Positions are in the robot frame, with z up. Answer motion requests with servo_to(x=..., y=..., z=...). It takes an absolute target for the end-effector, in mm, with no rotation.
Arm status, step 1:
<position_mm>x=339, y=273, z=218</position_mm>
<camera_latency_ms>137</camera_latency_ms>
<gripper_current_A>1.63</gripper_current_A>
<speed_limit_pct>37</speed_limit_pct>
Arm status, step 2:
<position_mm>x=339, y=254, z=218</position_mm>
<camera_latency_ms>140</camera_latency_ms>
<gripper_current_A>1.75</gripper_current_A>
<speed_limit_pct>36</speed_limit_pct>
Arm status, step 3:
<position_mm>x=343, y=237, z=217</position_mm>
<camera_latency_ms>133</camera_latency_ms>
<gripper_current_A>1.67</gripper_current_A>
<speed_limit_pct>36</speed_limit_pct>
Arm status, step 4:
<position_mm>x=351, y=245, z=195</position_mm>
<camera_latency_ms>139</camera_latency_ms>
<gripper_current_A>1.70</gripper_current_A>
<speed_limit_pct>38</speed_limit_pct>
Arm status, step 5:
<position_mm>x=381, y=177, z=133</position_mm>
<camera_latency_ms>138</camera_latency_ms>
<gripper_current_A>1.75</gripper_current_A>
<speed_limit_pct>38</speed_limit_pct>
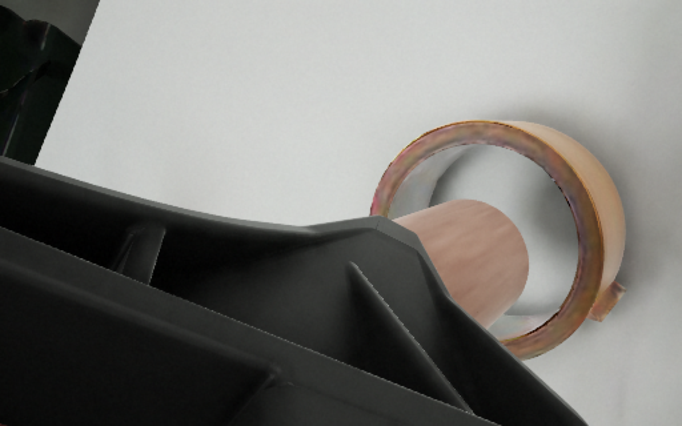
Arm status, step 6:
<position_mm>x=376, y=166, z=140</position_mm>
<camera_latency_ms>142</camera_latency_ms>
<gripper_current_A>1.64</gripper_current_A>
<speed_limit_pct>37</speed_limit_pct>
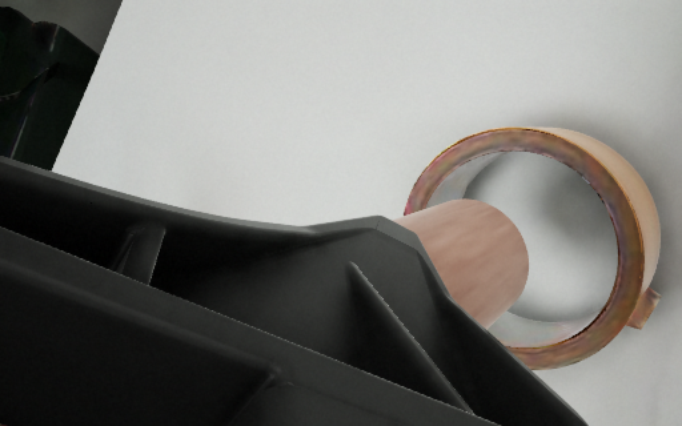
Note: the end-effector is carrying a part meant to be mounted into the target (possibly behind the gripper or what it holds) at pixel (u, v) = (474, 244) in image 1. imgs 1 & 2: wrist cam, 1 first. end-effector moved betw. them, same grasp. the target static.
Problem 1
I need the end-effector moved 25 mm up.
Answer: servo_to(x=376, y=166, z=165)
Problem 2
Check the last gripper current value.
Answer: 1.64 A
